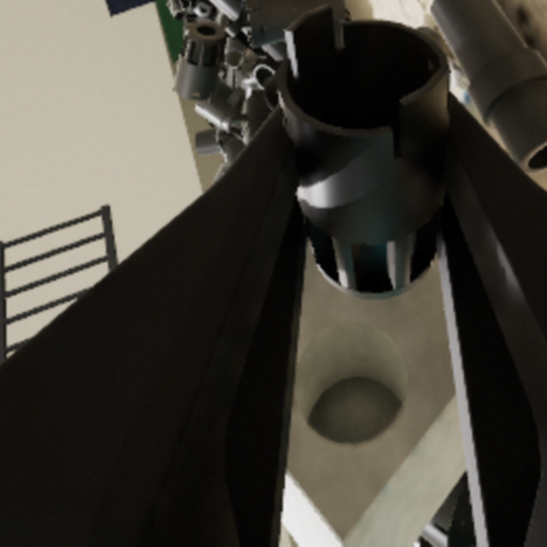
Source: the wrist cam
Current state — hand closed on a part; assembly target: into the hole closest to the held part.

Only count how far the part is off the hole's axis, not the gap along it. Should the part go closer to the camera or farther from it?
Farther
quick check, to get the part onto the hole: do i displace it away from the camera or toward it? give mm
away from the camera, 6.1 mm
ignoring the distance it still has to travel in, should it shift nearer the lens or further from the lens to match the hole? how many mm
further from the lens, 6.1 mm
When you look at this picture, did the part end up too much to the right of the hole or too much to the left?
right
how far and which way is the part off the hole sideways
7.2 mm right
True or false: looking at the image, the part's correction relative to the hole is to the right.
False
